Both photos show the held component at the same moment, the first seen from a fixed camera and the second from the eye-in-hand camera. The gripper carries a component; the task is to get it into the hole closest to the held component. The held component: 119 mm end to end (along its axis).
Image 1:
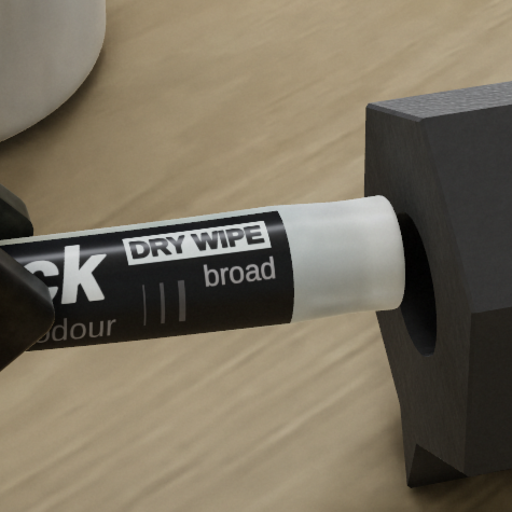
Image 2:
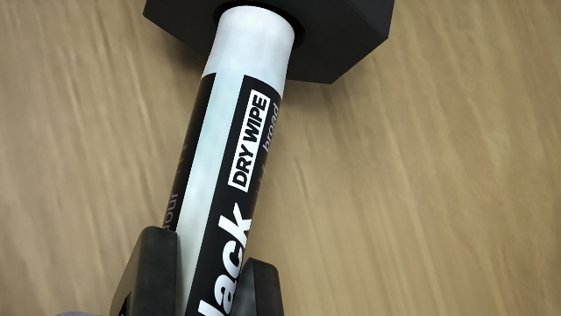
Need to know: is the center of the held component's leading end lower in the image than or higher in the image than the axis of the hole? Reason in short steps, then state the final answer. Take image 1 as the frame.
Leading end at [389, 253], hole at [413, 286]
Gap along the axis ≈ 3.7 mm
Pushed straight in, it lands at [411, 249]
Its miss has a component of 36.6 px toward the top of the picture
Scale that way ≈ 6.33 px/mm
Offset = 36.6 / 6.33 = 5.8 mm
Final answer: Higher
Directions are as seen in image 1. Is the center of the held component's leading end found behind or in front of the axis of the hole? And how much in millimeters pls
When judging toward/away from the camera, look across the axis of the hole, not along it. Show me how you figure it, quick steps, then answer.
Image 1: leading end at [389, 253], hole at [413, 286]
Image 2: leading end at [257, 28], hole at [259, 27]
Let g be the gap along the axis, d the offset away from image 1's camera, and s the offset downward in image 1
s ≈ -5.8 mm
In image 1 it looks 2.9 mm out along the axis: 0.97 g + 0.25 d = 2.9
In image 2 it looks -0.4 mm across the axis (right is positive): -0.88 d + 0.47 s = -0.4
Solving: g = 3.7 mm, d = -2.6 mm
Final answer: 2.6 mm in front
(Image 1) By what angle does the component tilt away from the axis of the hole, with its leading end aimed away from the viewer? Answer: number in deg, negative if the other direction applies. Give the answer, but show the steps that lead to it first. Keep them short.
Leading end at [389, 253]
30 mm back along its center line: [203, 274]
If it were straight, that would be at [203, 284]
The difference has a component of 1.1 px toward the viewer
At about 1.2 px/mm, that's 1.1 / 1.2 = 0.9 mm
Its tail end leans asin(0.9 / 30) = 2° that way, so its leading end points away from the viewer
Final answer: 2
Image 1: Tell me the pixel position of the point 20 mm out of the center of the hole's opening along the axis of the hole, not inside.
[291, 307]
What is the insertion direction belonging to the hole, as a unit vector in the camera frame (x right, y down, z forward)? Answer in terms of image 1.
[0.95, -0.16, 0.28]
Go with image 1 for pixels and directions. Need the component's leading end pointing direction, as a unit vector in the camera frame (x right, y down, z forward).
[0.95, -0.10, 0.31]
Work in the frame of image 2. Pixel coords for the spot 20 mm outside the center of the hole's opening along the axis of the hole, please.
[241, 98]
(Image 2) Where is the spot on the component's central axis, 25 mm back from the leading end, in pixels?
[234, 119]
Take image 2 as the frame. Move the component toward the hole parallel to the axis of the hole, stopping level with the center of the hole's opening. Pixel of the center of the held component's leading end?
[260, 14]
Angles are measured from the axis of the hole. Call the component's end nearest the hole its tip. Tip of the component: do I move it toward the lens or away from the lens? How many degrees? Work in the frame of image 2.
Toward the lens, 3°
